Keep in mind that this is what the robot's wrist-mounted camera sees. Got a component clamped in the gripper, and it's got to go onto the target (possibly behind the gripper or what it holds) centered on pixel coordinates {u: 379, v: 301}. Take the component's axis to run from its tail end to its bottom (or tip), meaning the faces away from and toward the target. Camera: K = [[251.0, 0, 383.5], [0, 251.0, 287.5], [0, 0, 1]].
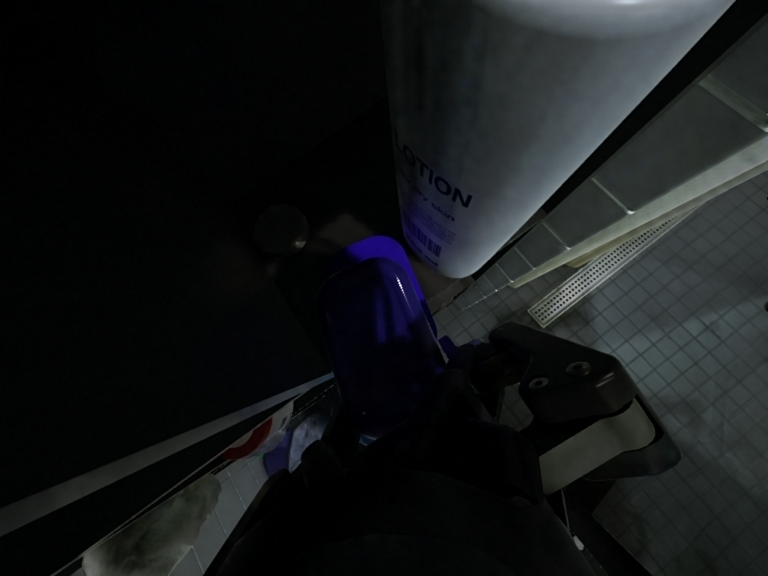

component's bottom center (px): (378, 341)
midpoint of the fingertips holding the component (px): (399, 379)
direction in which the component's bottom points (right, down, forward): [0.22, 0.21, 0.95]
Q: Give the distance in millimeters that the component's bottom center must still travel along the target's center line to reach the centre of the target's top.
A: Unclear from nearly end-on: roughly 30 to 52 mm. A side view would settle it.
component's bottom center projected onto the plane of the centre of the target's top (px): (384, 341)
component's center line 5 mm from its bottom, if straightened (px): (377, 341)
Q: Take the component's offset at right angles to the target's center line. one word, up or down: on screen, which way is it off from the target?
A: down
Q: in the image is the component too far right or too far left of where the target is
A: too far right
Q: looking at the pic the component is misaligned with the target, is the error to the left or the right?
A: to the right
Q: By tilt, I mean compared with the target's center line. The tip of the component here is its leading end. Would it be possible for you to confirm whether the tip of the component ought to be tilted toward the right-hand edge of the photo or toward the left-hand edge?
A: It ought to be tilted toward the left-hand edge.
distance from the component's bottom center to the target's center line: 32 mm
